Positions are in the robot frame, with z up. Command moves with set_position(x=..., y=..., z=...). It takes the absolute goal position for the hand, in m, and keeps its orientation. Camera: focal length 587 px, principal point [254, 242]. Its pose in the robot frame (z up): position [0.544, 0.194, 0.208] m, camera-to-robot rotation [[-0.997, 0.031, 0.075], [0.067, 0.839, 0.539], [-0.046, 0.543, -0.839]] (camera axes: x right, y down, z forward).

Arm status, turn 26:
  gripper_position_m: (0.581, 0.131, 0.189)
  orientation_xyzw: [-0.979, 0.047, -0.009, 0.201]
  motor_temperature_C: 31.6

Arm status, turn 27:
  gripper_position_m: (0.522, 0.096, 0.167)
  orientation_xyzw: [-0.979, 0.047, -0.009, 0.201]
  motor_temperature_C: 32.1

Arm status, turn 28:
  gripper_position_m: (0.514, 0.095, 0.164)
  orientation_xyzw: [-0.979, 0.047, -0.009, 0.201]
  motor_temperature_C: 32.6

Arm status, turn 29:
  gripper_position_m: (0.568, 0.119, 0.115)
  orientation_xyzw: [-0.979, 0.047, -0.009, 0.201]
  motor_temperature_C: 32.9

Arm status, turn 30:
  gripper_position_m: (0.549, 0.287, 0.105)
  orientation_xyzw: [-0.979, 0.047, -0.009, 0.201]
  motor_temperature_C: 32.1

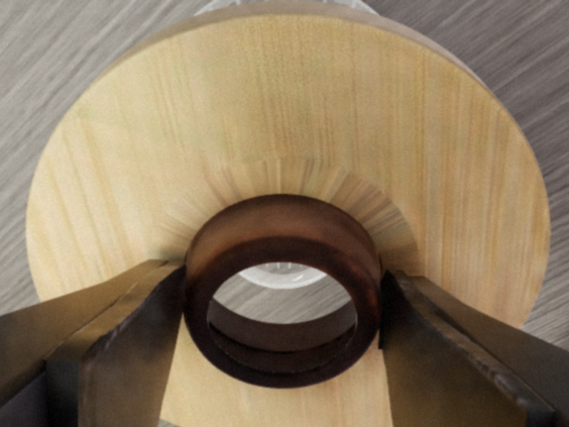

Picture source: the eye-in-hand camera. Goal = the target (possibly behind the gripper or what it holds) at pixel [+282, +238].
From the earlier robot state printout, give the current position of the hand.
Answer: (0.549, 0.287, 0.105)
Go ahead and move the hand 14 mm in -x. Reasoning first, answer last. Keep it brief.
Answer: Now at (0.549, 0.287, 0.105)
Move by (-0.014, 0.000, 0.000)
x: 0.549 - 0.014 = 0.535
y: 0.287 + 0.000 = 0.287
z: 0.105 + 0.000 = 0.105
=> set_position(x=0.535, y=0.287, z=0.105)
